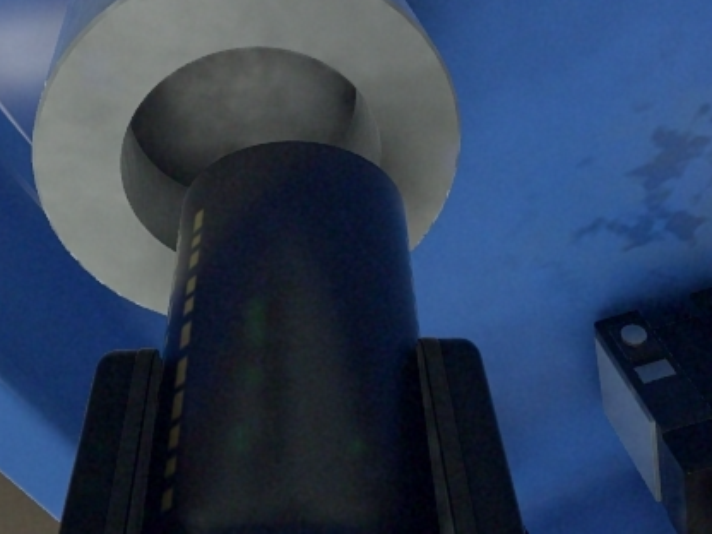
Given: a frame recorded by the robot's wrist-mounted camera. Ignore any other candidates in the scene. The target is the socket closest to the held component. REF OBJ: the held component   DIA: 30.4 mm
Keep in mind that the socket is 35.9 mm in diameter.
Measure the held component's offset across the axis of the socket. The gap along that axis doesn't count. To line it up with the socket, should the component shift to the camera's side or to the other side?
the camera's side
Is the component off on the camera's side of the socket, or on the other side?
the other side
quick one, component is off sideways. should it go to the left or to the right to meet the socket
to the left
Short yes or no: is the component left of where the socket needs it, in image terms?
No
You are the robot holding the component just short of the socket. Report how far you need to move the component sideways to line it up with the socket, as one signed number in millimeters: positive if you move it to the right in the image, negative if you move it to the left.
-4 mm
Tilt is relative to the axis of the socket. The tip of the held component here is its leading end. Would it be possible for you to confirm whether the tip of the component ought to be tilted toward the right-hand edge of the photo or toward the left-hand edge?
It ought to be tilted toward the left-hand edge.
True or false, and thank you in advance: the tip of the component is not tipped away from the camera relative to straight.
True
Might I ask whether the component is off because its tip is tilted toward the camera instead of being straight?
Yes
